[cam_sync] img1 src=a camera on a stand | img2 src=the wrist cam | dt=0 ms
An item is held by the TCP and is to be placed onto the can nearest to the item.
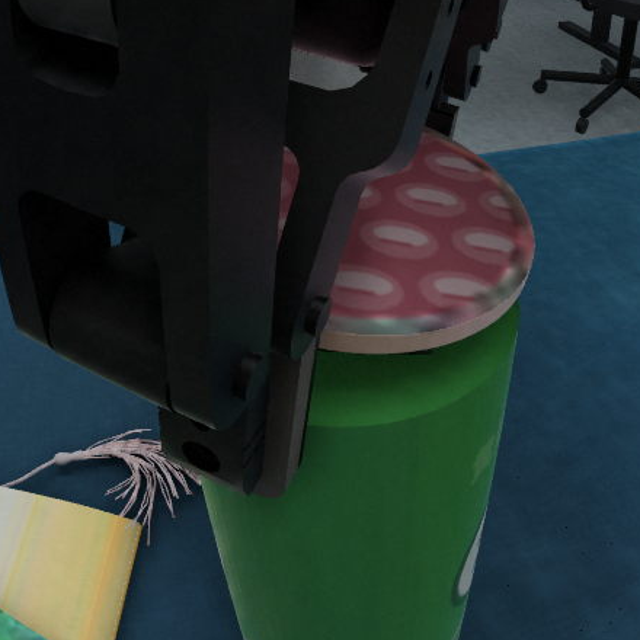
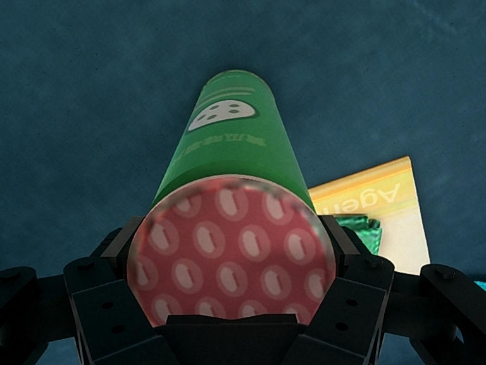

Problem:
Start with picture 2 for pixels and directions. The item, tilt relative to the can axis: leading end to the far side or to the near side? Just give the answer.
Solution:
Far side
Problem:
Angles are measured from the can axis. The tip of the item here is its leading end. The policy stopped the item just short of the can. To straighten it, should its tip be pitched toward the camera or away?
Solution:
Its tip should be pitched toward the camera.
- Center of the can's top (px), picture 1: [342, 293]
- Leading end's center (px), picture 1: [340, 210]
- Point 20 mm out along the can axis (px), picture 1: [342, 204]
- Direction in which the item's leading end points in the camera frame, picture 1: [-0.17, 0.82, 0.55]
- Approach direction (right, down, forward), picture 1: [0.00, 0.87, 0.50]
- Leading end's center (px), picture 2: [232, 273]
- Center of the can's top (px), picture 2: [232, 241]
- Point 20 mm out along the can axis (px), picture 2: [232, 275]
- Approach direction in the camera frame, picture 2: [-0.03, -0.41, 0.91]
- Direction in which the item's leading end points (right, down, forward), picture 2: [-0.02, -0.24, 0.97]
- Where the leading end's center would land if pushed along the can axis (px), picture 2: [232, 243]
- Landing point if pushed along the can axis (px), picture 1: [340, 291]
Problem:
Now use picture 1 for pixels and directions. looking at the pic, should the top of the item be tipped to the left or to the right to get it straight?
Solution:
left
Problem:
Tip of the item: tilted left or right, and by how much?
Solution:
Left by 10°
